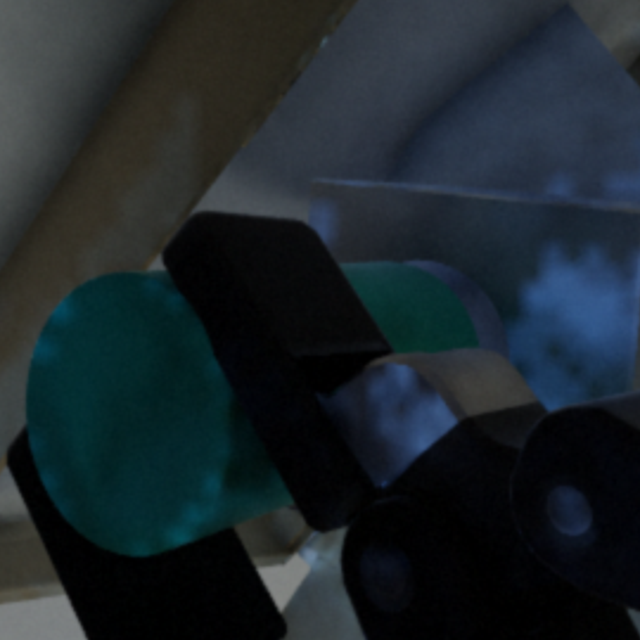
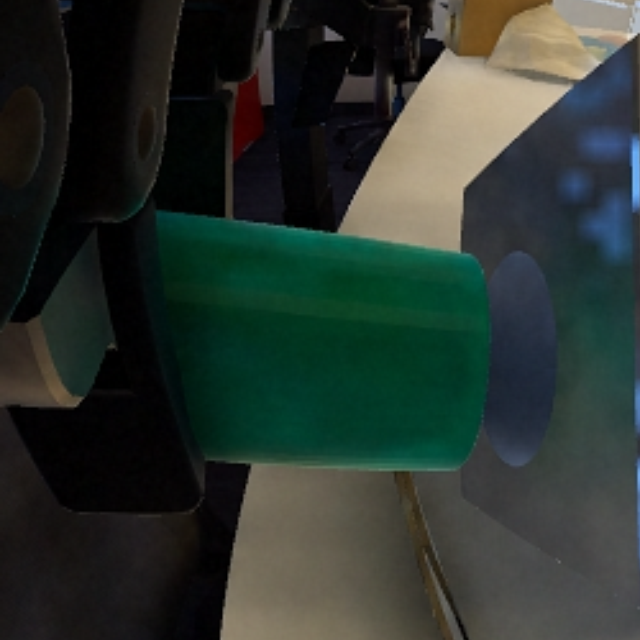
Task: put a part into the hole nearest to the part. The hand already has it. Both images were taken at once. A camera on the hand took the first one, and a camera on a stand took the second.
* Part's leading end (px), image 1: (395, 357)
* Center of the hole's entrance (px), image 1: (424, 355)
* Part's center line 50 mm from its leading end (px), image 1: (180, 403)
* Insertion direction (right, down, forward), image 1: [0.53, 0.01, 0.85]
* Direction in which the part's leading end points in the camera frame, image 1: [0.47, 0.02, 0.88]
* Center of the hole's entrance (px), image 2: (508, 359)
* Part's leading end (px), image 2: (456, 362)
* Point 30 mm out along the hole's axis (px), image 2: (308, 354)
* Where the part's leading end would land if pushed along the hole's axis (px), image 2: (507, 363)
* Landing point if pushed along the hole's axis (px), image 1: (421, 351)
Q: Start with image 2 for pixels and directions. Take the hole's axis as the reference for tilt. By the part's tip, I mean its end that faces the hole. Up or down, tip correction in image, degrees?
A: Up 4°
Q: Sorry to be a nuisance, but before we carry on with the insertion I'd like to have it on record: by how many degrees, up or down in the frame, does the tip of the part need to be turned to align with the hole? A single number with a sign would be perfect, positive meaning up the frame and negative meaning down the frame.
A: +4°
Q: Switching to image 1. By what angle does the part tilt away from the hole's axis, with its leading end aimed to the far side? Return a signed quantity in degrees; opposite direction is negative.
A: 4
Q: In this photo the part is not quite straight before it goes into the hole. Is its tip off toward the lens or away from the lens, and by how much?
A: Away from the lens, 4°
